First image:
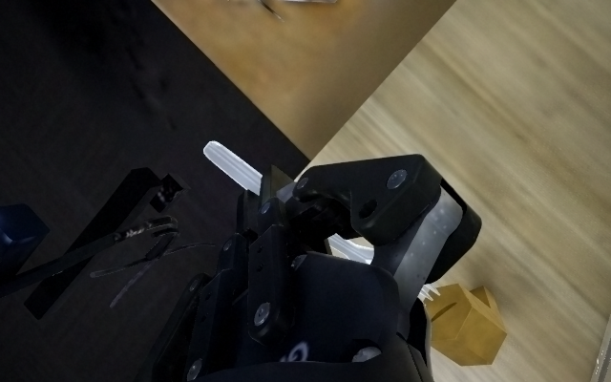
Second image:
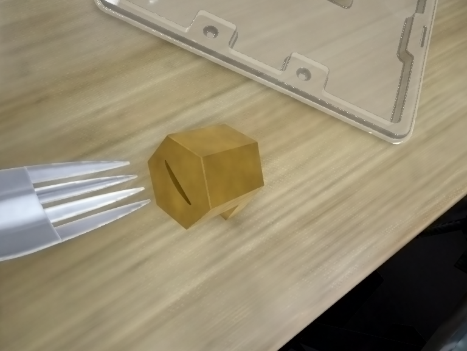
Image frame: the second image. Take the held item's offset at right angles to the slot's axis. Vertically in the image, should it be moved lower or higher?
Lower
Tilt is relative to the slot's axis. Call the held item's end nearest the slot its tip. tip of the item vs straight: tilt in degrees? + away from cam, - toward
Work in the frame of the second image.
+3°
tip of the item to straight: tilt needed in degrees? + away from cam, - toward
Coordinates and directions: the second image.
-3°
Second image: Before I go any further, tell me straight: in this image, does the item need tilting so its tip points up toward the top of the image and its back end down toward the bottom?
Yes
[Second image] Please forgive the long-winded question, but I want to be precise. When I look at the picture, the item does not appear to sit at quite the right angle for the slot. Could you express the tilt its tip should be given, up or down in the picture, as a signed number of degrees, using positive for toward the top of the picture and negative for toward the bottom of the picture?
+2°
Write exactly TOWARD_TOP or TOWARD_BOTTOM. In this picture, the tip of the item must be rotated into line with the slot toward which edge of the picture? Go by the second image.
TOWARD_TOP
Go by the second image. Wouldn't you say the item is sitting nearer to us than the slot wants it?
Yes
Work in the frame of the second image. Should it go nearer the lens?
No
